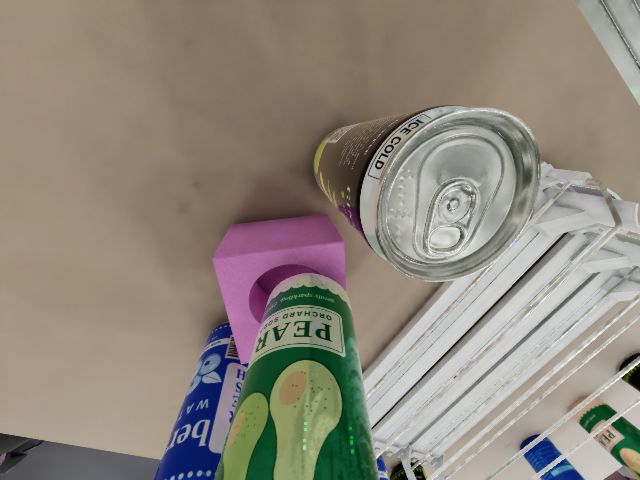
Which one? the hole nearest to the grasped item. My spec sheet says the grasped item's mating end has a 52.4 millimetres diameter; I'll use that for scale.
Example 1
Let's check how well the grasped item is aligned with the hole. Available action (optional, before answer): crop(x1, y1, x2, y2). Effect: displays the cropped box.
crop(140, 140, 480, 480)
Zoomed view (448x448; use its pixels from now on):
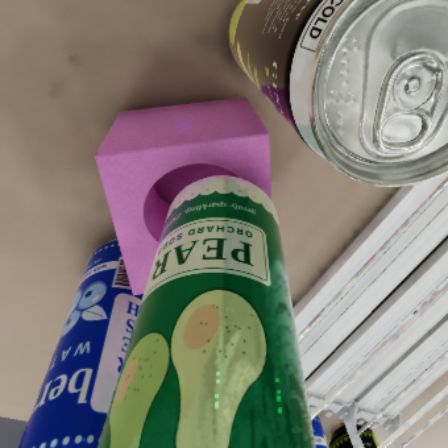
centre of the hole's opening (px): (198, 211)
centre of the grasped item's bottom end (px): (223, 214)
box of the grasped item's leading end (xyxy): [175, 174, 271, 249]
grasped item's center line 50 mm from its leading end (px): (217, 308)
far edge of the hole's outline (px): (204, 253)
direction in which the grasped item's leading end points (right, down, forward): [0.00, -0.43, 0.90]
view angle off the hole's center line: 36°
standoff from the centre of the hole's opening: 7 mm
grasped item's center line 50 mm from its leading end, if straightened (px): (238, 301)
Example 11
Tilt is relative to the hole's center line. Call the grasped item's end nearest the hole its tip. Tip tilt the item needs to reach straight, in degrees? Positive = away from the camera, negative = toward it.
+3°
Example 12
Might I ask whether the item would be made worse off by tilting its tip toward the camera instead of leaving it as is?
Yes
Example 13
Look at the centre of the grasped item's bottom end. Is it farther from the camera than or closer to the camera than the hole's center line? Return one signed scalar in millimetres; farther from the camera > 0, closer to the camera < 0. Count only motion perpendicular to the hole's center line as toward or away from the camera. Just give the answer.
-1
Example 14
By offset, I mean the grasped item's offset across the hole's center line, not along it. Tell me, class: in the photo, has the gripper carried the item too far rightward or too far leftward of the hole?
It has carried it too far rightward.
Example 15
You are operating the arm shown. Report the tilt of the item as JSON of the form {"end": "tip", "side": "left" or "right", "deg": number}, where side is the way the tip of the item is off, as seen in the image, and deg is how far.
{"end": "tip", "side": "right", "deg": 9}
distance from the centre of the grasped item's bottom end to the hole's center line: 12 mm
